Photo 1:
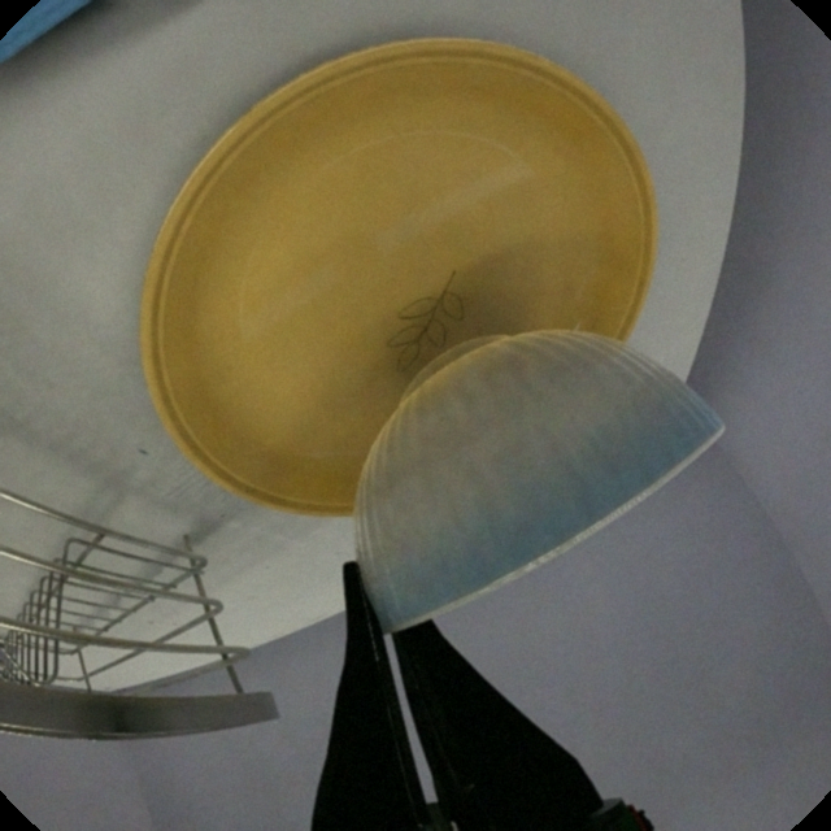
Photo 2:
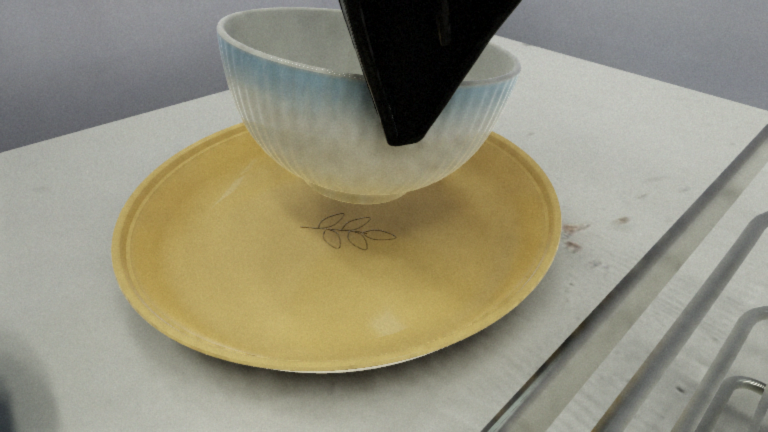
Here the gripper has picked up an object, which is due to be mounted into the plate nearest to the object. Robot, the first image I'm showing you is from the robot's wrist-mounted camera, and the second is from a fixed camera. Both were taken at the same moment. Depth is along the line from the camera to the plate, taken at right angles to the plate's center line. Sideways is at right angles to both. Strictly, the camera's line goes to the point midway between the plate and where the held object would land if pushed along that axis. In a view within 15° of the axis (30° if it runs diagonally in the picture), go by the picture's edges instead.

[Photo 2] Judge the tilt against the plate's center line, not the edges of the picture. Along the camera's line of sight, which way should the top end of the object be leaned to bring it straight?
Toward the camera

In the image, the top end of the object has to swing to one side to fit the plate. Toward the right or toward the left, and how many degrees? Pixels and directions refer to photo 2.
Toward the left, 9°

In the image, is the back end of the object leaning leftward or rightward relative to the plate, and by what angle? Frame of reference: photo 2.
Rightward, 9°

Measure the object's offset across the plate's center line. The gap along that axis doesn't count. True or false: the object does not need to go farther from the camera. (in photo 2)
True

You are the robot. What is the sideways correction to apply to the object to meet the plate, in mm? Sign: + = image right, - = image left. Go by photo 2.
-8.0 mm

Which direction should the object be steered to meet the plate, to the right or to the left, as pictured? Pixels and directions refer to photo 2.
It should be steered to the left.
